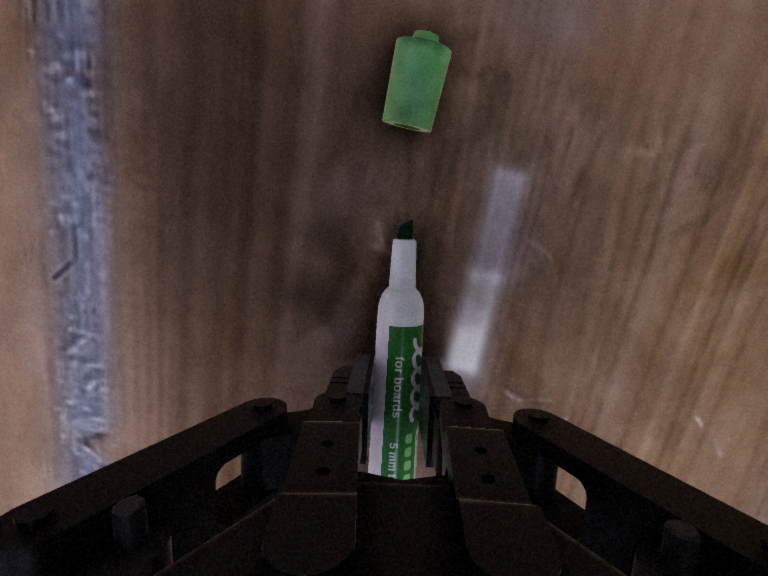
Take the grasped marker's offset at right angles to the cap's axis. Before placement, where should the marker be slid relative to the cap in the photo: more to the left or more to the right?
It should be slid more to the left.
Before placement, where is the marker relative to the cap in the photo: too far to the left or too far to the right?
It's too far to the right.
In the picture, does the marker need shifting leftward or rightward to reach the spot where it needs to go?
It needs shifting leftward.
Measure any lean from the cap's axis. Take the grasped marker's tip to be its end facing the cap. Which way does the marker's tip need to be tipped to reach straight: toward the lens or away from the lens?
Toward the lens, by 7°.
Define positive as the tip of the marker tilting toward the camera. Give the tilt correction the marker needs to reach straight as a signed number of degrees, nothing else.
7
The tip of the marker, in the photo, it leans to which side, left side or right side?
left
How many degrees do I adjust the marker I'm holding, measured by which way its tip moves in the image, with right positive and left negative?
10°
